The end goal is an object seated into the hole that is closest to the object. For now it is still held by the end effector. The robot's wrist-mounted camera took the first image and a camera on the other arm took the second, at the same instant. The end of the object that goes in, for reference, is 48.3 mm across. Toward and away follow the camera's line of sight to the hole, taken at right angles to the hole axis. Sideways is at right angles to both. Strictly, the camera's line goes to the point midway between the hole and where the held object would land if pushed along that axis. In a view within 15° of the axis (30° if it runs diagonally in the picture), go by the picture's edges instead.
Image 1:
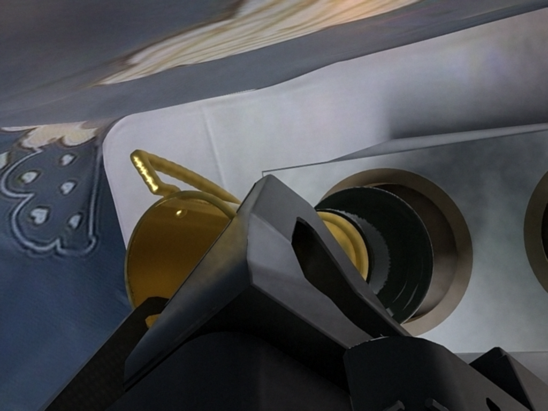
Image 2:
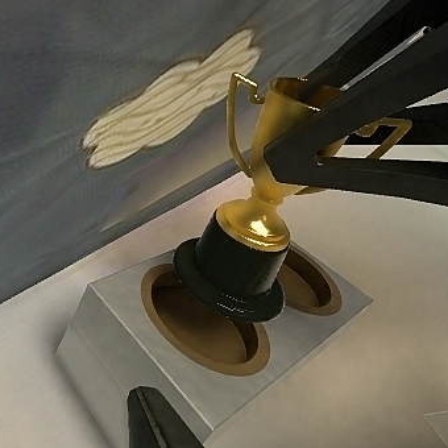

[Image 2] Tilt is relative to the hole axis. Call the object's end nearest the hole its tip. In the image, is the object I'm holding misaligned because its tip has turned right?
Yes
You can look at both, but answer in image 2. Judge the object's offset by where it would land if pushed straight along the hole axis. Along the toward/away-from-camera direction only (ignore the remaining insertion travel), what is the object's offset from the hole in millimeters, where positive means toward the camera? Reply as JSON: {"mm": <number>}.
{"mm": 1}
